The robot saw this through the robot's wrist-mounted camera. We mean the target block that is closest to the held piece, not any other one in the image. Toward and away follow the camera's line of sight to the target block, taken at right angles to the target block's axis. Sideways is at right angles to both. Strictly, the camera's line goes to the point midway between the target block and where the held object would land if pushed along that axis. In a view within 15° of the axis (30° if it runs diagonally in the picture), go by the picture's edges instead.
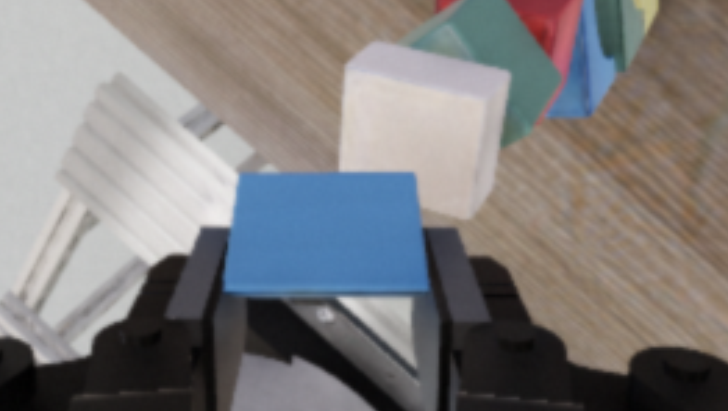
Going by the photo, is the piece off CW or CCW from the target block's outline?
It's off 2° CCW.
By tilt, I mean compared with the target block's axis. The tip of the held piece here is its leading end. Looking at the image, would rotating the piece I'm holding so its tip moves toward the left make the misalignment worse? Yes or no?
Yes
